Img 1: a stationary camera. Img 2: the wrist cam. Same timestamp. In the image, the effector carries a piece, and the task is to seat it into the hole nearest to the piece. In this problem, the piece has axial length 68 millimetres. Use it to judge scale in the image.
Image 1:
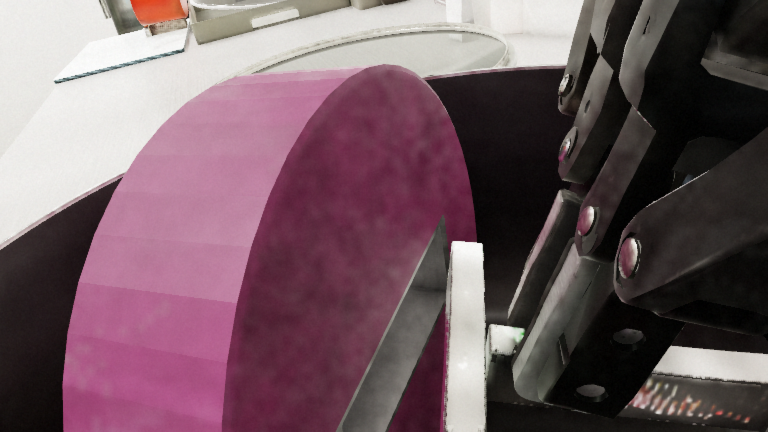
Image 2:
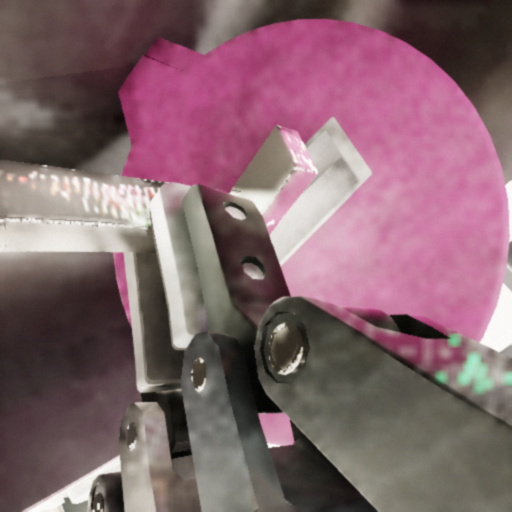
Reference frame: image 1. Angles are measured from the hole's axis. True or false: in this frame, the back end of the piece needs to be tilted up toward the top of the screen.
False
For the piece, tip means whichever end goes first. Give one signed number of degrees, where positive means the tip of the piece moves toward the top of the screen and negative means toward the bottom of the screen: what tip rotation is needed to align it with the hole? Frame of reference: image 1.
2
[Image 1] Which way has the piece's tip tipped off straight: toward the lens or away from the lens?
Toward the lens, by 21°.
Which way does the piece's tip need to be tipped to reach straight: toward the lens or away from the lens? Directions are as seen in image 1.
Away from the lens, by 21°.
